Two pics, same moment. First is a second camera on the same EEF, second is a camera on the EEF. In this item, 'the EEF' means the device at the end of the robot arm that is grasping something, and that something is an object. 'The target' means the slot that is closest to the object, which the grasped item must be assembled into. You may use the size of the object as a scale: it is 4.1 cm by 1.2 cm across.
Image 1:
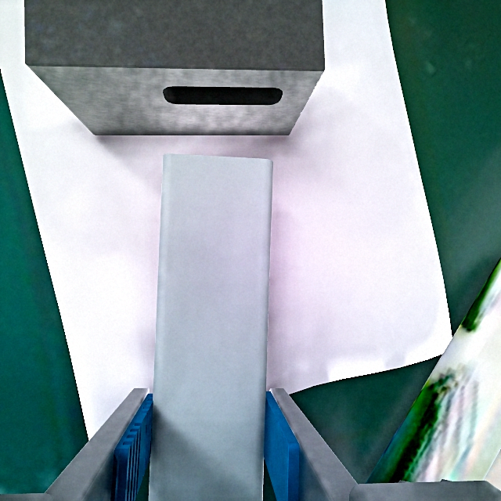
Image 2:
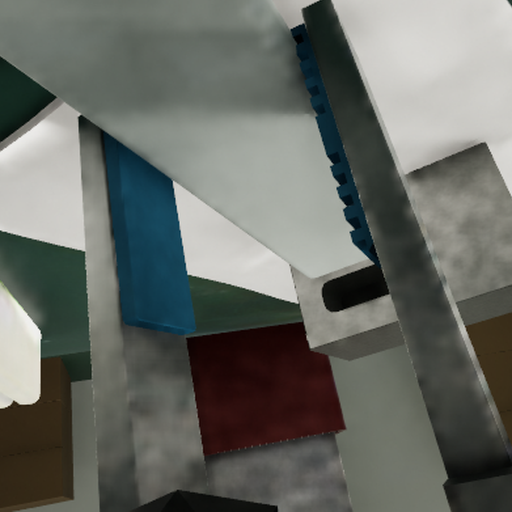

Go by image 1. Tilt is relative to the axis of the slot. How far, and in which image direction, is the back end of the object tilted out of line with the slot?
4° to the left

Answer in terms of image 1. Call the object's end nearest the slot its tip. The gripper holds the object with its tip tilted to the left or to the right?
The tip is tilted to the right.

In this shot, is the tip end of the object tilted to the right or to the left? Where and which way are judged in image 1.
It's tilted to the right.

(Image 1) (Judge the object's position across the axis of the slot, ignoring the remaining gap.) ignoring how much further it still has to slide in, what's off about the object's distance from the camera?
it's too far

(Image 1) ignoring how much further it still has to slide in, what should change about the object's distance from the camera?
make it closer

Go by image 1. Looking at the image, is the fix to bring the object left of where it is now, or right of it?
The fix is to bring it right.

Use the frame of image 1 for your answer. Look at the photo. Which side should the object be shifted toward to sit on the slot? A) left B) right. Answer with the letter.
B
